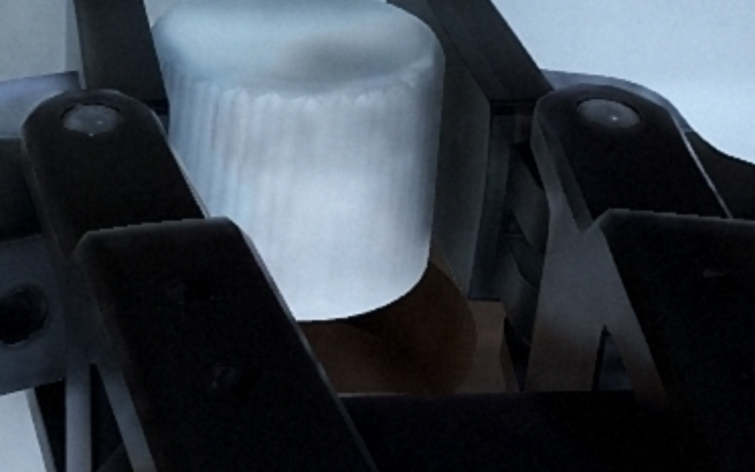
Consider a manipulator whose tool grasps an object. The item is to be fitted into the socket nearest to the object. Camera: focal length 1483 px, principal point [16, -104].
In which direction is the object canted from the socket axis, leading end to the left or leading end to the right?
right
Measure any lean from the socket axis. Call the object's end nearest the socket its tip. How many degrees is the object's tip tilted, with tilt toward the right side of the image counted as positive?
3°
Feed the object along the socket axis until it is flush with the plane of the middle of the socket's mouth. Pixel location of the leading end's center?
[271, 304]
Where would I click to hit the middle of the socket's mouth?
[324, 310]
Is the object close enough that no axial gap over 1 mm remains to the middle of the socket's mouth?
no
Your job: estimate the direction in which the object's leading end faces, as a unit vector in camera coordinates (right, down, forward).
[0.01, 0.96, 0.27]
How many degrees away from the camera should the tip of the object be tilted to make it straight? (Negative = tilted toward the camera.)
8°
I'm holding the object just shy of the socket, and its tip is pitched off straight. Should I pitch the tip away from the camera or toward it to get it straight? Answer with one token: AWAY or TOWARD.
AWAY
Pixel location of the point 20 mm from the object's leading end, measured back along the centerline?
[284, 63]
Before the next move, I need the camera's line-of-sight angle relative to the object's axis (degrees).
62°
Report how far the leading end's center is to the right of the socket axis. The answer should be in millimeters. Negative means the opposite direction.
-6
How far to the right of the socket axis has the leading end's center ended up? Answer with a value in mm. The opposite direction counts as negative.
-6
